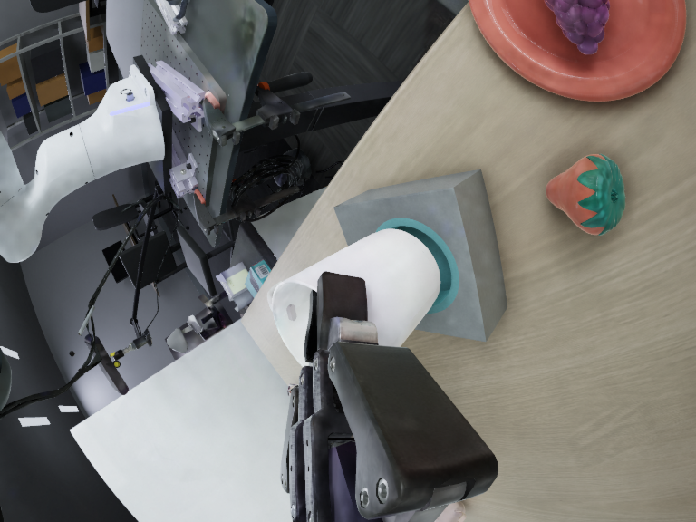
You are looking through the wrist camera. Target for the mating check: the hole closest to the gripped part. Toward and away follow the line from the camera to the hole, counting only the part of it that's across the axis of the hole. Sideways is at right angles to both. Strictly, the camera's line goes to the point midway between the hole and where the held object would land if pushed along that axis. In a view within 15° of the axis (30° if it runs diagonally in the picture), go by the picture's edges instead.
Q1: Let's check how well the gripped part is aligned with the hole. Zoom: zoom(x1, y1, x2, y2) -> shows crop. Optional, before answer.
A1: zoom(330, 160, 540, 370)
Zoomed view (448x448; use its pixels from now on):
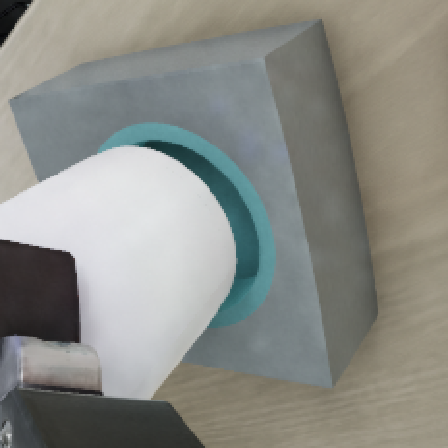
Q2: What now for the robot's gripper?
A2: Tilt the gripped part's rear end 5.0° further from the camera, pivoting on its leading end. Move the gripped part 3.8 mm toward the bottom of the picture and 8.0 mm further from the camera. Then push it straight in.
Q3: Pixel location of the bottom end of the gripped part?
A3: (149, 239)
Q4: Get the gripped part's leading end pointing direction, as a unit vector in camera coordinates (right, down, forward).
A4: [0.63, -0.43, 0.65]
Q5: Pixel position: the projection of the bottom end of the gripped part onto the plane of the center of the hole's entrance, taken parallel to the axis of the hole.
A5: (180, 212)
